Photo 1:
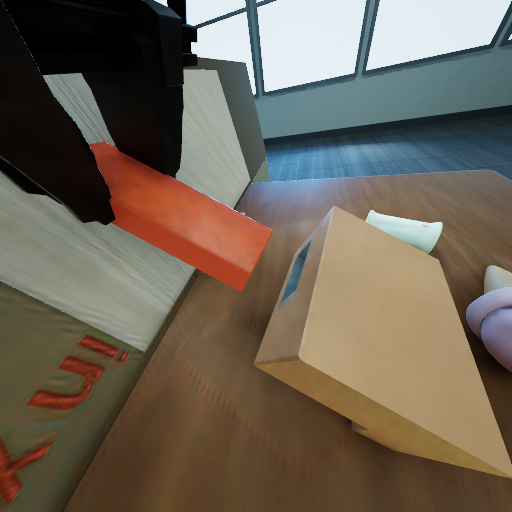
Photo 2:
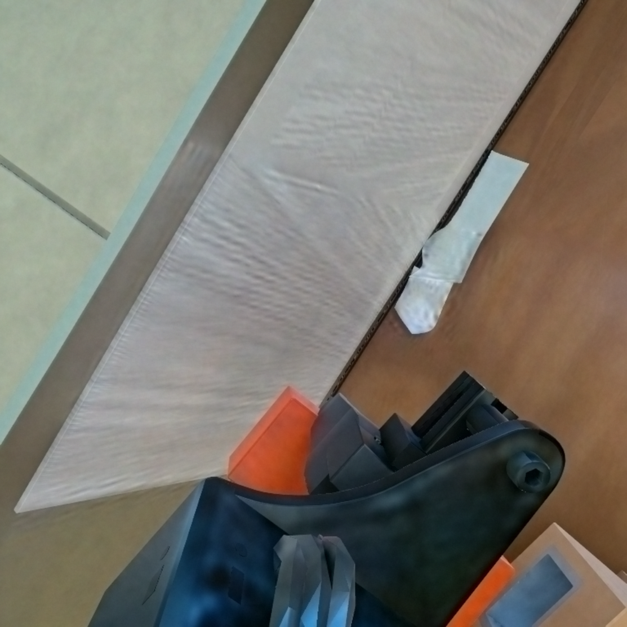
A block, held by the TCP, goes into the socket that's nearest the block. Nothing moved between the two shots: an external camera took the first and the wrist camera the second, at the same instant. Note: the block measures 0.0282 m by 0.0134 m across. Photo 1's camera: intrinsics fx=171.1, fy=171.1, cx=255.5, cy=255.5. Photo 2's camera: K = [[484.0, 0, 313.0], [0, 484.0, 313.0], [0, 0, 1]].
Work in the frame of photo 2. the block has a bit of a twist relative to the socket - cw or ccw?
ccw

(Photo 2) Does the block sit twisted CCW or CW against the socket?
It sits twisted 7° CCW.

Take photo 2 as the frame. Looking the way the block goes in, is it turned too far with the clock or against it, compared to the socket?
Against it

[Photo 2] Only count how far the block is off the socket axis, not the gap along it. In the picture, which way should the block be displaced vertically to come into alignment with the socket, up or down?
Up

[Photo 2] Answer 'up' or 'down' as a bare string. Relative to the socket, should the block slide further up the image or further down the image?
up
